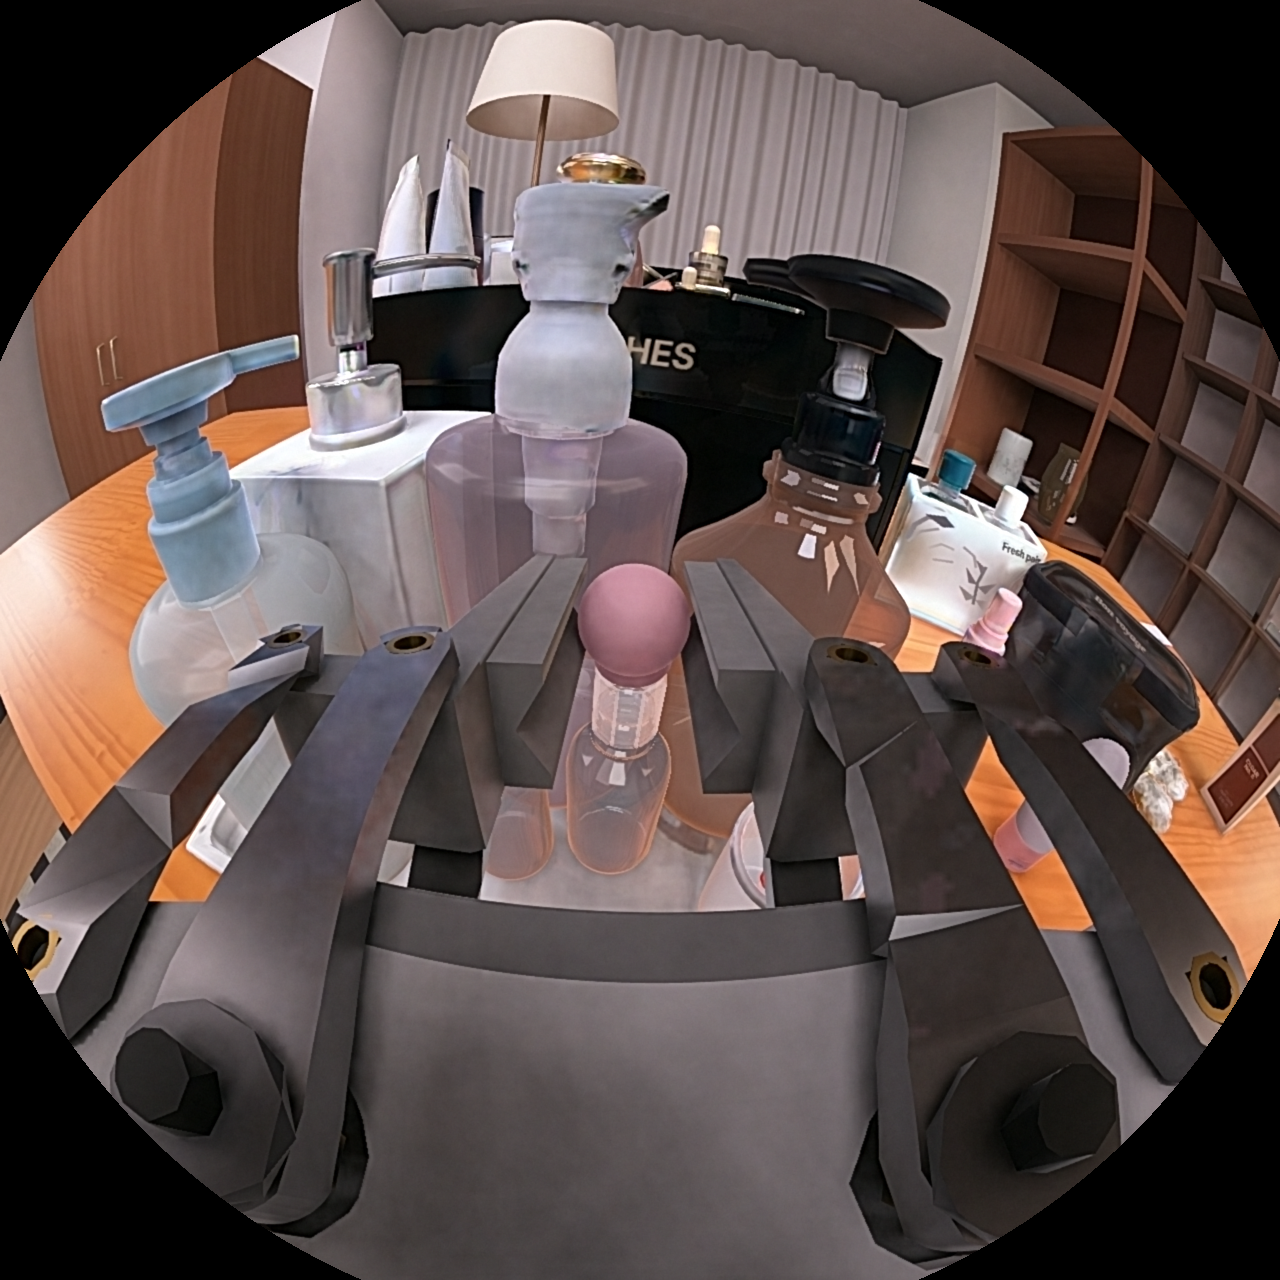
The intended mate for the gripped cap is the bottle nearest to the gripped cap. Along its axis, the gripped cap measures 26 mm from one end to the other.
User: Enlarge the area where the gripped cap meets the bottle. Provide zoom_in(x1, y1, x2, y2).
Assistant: zoom_in(500, 480, 750, 730)
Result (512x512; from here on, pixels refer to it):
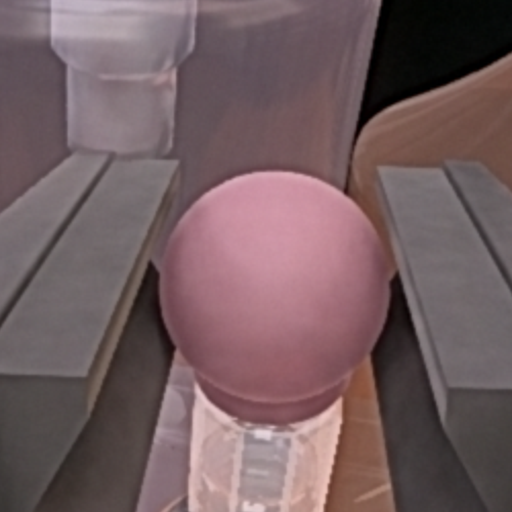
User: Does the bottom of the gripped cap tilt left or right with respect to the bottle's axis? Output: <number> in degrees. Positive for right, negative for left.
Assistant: 3.7
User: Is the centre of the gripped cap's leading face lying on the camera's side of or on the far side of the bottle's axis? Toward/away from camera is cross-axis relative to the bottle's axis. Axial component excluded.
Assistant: far side
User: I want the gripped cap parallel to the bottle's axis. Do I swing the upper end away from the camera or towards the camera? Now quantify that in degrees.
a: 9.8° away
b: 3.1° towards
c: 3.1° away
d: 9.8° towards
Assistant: a
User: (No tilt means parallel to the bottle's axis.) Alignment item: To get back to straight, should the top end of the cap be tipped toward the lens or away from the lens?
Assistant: The top end should be tipped 9.8° away from the lens.
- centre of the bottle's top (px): [269, 386]
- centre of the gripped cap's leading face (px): [272, 361]
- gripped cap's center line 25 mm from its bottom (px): [277, 205]
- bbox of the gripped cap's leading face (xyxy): [192, 302, 352, 427]
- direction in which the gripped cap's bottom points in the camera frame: [-0.03, 0.66, 0.75]
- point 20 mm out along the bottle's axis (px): [288, 249]
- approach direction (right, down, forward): [-0.11, 0.77, 0.63]
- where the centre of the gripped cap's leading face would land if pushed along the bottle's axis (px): [270, 373]
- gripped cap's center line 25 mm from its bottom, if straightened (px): [296, 182]
